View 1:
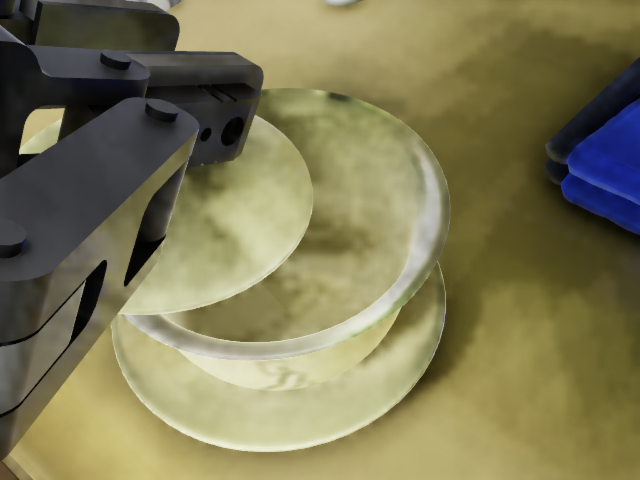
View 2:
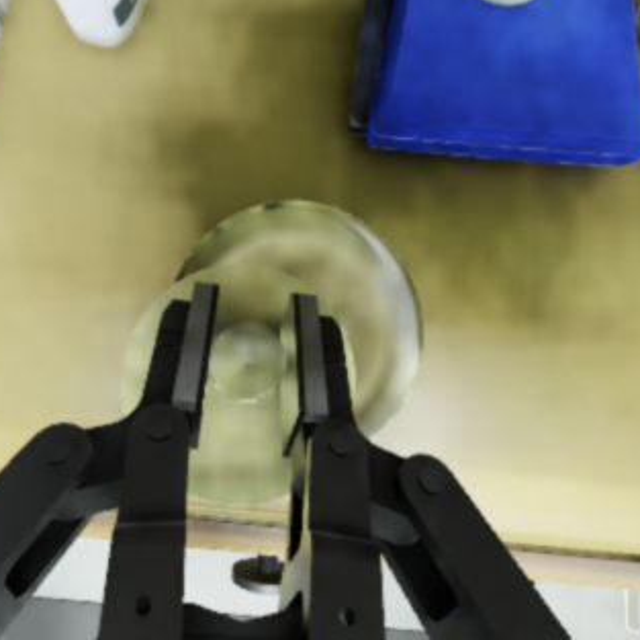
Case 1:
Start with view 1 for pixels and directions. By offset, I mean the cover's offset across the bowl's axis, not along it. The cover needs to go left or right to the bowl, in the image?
Right
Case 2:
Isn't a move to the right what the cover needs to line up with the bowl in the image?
Yes
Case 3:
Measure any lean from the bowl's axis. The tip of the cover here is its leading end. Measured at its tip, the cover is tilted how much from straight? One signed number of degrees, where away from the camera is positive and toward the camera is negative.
-2.0°
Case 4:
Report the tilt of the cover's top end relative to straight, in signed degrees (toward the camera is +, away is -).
-2.0°
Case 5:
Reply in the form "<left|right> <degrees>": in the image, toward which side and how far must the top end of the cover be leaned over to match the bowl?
left 7.9
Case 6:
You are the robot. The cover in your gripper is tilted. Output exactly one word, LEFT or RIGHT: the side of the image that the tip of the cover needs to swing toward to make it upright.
RIGHT
